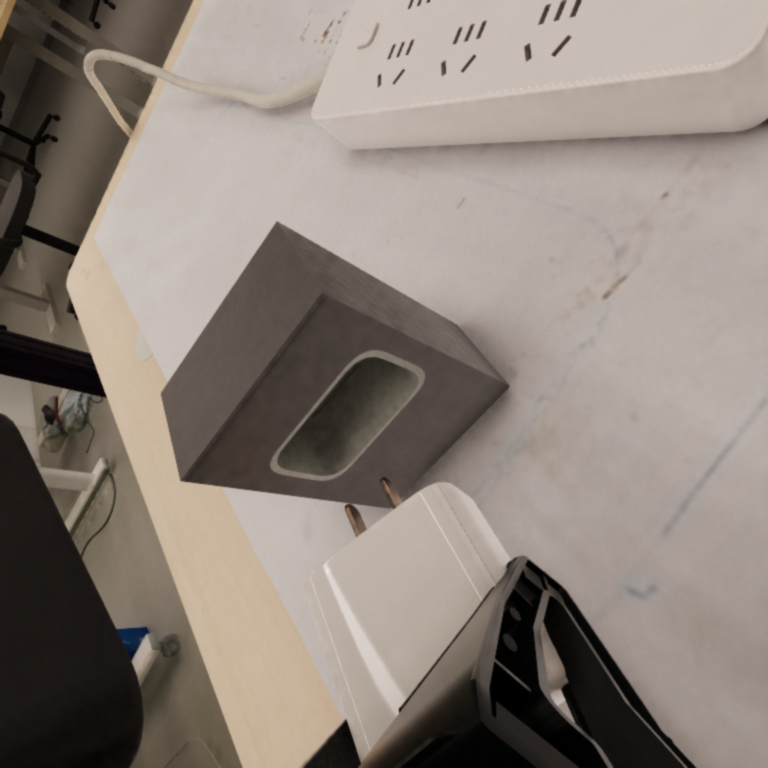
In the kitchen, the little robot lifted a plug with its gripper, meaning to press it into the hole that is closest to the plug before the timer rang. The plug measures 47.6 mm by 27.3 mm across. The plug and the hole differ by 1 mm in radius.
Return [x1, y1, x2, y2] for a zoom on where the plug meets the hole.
[70, 318, 520, 768]
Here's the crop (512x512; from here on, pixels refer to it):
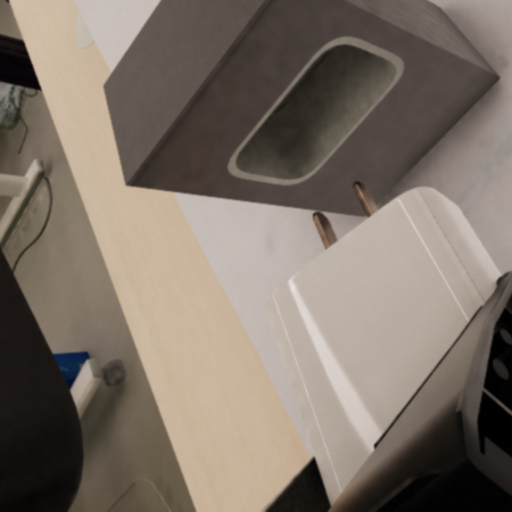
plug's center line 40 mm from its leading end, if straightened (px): (413, 347)
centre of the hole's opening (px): (316, 117)
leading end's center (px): (337, 198)
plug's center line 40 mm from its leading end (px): (409, 349)
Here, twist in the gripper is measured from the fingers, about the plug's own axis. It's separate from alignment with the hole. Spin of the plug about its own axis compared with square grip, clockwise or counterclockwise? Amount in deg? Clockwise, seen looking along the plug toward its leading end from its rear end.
clockwise, 15°
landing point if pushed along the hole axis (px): (301, 125)
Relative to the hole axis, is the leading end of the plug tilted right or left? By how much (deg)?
right, 1°
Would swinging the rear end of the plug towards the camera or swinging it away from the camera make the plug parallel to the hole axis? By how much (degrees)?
away, 1°
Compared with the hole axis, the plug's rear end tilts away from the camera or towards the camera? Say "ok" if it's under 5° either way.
ok
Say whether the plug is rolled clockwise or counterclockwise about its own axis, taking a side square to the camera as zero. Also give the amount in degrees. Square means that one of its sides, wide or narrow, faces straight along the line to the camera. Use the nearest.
counterclockwise, 21°
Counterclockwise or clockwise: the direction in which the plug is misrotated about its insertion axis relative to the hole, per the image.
clockwise
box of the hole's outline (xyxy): [235, 44, 396, 179]
